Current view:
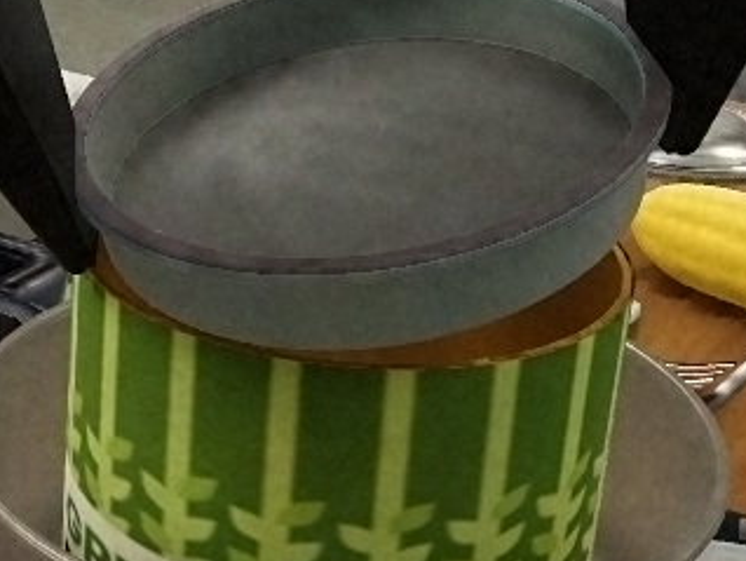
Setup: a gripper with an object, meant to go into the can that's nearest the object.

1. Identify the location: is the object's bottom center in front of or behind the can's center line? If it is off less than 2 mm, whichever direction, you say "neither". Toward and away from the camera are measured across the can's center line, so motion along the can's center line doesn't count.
in front

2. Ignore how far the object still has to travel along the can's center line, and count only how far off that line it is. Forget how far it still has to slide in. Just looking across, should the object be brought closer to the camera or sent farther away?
farther away

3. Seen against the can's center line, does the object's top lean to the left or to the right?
left

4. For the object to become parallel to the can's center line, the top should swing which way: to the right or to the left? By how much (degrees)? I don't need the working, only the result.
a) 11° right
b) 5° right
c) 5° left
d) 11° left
a

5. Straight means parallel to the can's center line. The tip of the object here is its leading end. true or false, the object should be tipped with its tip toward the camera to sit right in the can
true

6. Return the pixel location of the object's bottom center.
[371, 179]

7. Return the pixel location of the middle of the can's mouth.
[355, 241]

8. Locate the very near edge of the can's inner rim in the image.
[343, 362]

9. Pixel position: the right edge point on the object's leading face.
[647, 158]

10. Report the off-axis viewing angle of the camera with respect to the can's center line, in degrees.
68°

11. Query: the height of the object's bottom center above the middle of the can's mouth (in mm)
9.6 mm

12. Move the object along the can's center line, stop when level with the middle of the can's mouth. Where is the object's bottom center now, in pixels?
[364, 261]

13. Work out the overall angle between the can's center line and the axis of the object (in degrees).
17°
